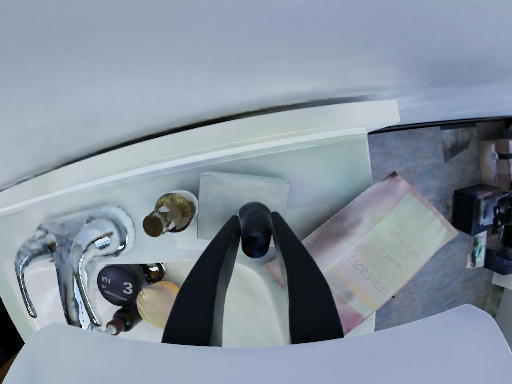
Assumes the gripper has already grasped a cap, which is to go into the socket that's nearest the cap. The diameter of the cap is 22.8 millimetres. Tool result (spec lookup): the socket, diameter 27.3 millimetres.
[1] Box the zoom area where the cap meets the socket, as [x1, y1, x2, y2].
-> [210, 170, 310, 270]
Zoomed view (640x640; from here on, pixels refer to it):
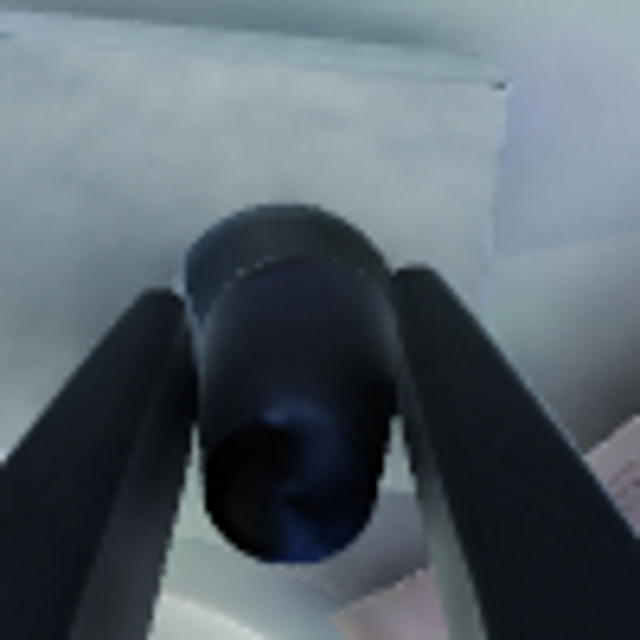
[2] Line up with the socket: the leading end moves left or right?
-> Left
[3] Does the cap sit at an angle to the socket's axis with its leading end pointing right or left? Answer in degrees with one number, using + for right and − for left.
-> 0
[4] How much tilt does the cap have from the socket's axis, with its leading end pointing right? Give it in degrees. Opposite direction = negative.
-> 0
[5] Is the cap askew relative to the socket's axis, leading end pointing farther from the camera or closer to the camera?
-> Closer
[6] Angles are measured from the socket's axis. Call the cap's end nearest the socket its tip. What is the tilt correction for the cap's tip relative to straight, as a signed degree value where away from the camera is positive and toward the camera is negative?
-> +7°
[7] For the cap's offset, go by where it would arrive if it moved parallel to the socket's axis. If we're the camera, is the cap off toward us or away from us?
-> away from us
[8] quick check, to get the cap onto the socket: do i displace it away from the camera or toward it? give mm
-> toward the camera, 2 mm
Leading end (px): x=301, y=347
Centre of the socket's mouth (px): x=284, y=317
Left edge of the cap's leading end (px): x=201, y=338
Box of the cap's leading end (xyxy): [201, 253, 401, 437]
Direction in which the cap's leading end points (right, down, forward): [0.04, -0.27, 0.96]
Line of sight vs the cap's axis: 23°
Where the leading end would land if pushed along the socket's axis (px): x=302, y=334
